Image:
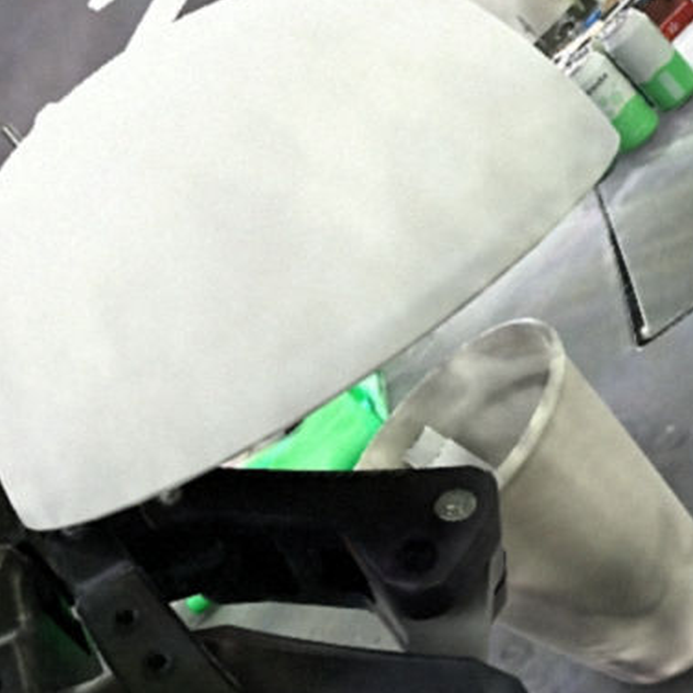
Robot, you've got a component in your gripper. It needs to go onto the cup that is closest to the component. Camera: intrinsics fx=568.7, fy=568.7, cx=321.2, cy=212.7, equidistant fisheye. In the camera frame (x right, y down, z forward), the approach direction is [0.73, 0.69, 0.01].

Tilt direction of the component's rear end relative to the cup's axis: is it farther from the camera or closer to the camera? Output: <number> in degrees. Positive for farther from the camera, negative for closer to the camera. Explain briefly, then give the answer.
If it were straight, the component would be seen about 83° from end-on
It's seen about 84° from end-on
Its rear end leans 84 - 83 = 1° farther from the camera, so its leading end points closer to the camera
Final answer: +1

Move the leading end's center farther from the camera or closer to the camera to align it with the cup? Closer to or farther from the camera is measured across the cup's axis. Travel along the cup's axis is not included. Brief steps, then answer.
Leading end at [316, 322], cup at [439, 428]
Gap along the axis ≈ 53.1 mm
Pushed straight on, it lands at [457, 447]
Its miss has a component of 25.9 px closer to the camera
Scale that way ≈ 1.41 px/mm
Offset = 25.9 / 1.41 = 18.4 mm
Final answer: Farther

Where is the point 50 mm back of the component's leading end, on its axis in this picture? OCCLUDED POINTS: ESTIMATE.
[212, 160]

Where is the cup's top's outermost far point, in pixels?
[403, 397]

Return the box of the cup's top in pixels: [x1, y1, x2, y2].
[337, 317, 556, 553]

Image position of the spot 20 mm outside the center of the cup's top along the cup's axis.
[394, 388]

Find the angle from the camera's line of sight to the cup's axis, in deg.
66°

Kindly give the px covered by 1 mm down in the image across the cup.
3.3

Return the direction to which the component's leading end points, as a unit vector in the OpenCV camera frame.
[0.55, 0.83, -0.06]
